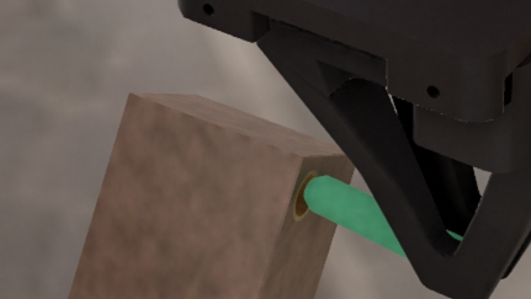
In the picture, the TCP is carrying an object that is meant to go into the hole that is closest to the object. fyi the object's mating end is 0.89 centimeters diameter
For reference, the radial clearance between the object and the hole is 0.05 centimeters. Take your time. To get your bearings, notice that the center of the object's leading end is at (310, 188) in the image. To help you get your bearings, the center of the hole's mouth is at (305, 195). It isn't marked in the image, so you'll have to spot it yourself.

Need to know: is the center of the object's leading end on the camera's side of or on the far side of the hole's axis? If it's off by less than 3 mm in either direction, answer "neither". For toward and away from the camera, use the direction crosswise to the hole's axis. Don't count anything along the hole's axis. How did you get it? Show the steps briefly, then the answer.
Leading end at (310, 188), hole at (305, 195)
Gap along the axis ≈ 1.1 mm
Pushed straight in, it lands at (305, 186)
Its miss has a component of 3.1 px towards the camera
Scale that way ≈ 1.53 px/mm
Offset = 3.1 / 1.53 = 2.0 mm
So: neither

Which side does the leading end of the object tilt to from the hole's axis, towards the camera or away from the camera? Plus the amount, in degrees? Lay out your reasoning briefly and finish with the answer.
Leading end at (310, 188)
20 mm back along its center line: (387, 225)
If it were straight, that would be at (391, 219)
The difference has a component of 1.9 px towards the camera
At about 1.36 px/mm, that's 1.9 / 1.36 = 1.4 mm
Its rear end leans asin(1.4 / 20) = 4° that way, so its leading end points away from the camera
So: Away, 4°

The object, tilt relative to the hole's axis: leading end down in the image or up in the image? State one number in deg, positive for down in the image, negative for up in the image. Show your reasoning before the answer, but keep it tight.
Leading end at (310, 188)
20 mm back along its center line: (387, 225)
If it were straight, that would be at (391, 219)
The difference has a component of 7.5 px down in the image
At about 4.62 px/mm, that's 7.5 / 4.62 = 1.6 mm
Its rear end leans asin(1.6 / 20) = 5° that way, so its leading end points up in the image
So: -5

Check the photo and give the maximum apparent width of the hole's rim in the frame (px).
45 px

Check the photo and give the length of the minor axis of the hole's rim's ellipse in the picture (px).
15 px

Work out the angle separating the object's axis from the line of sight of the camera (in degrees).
67°

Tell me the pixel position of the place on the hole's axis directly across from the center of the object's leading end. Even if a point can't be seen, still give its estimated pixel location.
(310, 197)
